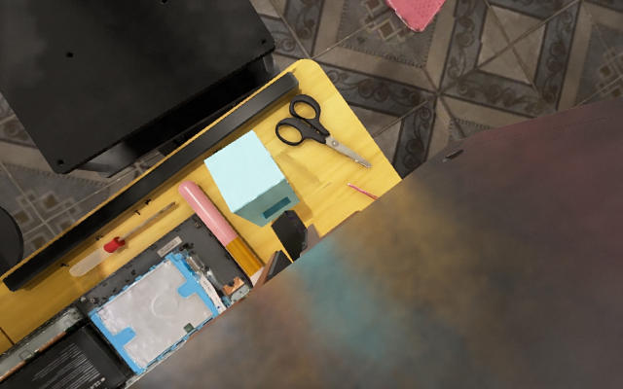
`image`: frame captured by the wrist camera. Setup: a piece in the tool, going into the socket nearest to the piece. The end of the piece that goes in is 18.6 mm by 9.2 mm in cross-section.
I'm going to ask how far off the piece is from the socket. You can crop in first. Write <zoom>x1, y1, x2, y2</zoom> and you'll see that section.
<zoom>220, 180, 320, 280</zoom>
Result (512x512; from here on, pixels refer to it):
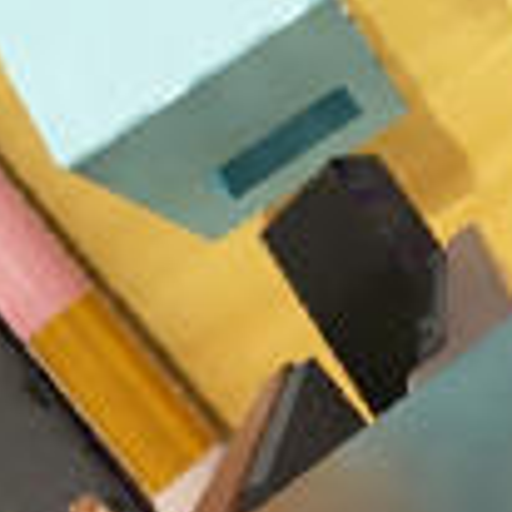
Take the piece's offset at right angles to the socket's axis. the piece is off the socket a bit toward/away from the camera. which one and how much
toward, 6.1 mm
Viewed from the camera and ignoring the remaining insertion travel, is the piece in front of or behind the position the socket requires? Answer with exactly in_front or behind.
in_front
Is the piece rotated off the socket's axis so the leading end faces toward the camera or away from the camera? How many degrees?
0 deg
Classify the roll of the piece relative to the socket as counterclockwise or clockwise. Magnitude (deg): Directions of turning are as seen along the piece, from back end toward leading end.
counterclockwise, 31 deg
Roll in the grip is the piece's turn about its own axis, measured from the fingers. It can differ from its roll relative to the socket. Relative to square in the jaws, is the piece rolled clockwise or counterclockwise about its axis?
counterclockwise
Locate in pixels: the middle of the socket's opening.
(286, 144)
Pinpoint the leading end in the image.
(314, 191)
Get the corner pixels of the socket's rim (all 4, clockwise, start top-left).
(200, 179), (341, 84), (364, 112), (234, 200)
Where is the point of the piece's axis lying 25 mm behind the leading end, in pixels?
(413, 344)
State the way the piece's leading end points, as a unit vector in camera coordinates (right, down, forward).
[-0.56, -0.76, 0.34]
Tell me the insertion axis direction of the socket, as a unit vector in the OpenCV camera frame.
[-0.55, -0.76, 0.34]
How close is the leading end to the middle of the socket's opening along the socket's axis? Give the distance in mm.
10.5 mm
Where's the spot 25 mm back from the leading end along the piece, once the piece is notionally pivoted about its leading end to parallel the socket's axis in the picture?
(410, 345)
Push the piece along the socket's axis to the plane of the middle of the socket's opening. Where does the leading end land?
(276, 131)
